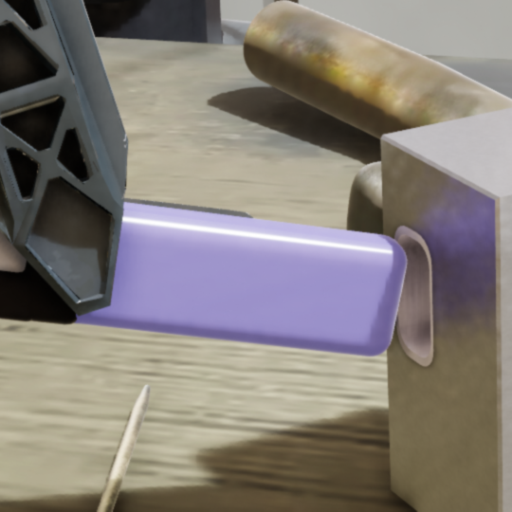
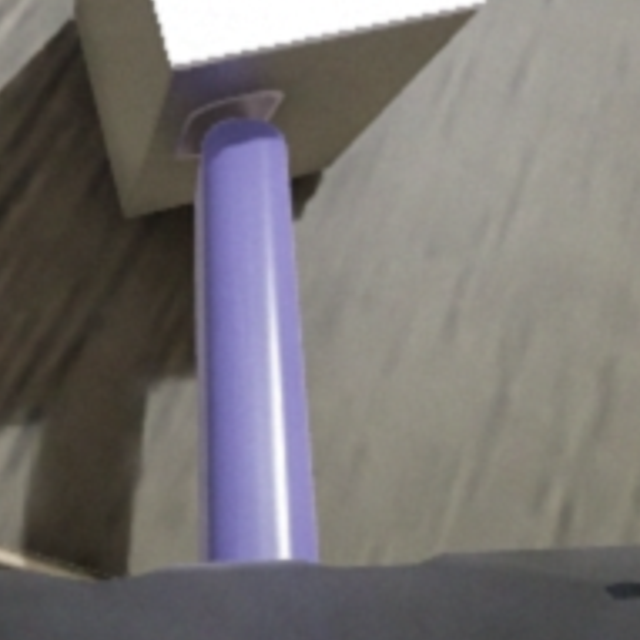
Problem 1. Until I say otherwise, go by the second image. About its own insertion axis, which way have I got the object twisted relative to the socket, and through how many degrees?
Counterclockwise, through 2 degrees.

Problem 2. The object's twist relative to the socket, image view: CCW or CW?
CCW

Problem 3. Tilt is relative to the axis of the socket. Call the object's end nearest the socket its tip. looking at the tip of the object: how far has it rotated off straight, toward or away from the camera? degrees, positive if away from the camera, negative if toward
+18°

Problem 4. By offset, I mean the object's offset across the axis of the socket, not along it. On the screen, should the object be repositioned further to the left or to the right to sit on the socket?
It should be repositioned further to the left.

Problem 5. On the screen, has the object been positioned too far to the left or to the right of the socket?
It has been positioned too far to the right.

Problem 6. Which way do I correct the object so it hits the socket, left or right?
left

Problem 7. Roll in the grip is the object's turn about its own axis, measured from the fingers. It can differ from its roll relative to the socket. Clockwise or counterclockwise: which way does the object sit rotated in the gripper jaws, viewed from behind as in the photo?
Clockwise

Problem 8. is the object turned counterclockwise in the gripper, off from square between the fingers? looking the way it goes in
no

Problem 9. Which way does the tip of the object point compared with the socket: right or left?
Right
